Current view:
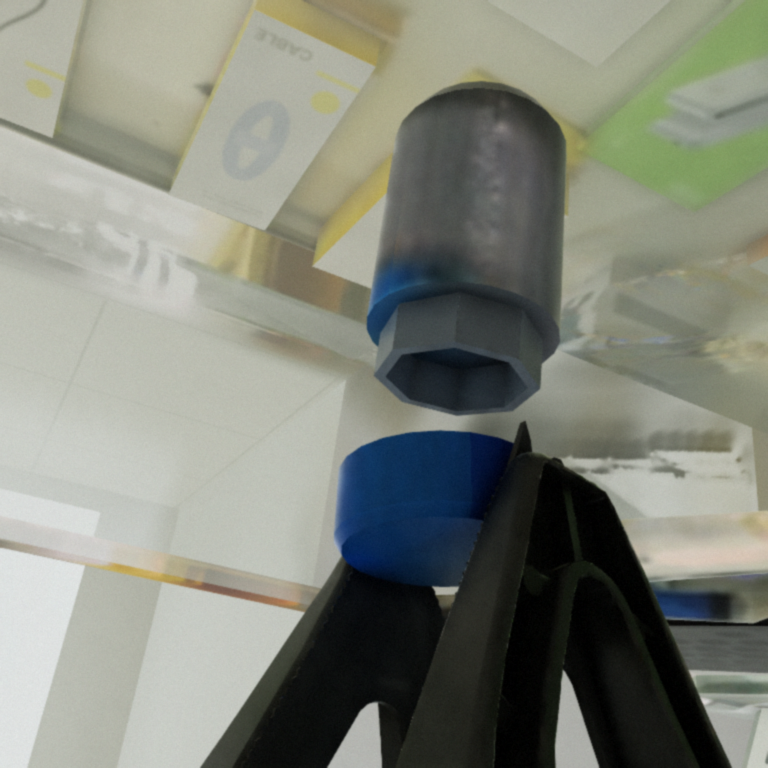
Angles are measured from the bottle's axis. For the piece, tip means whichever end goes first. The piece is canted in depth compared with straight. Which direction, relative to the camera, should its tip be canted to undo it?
Toward the camera
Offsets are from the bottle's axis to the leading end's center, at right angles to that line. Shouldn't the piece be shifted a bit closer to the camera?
Yes
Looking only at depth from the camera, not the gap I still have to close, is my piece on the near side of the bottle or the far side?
It's on the far side.
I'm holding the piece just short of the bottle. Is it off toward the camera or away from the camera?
It's off away from the camera.
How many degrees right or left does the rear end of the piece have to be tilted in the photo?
5° left.
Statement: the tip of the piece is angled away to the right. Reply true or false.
false
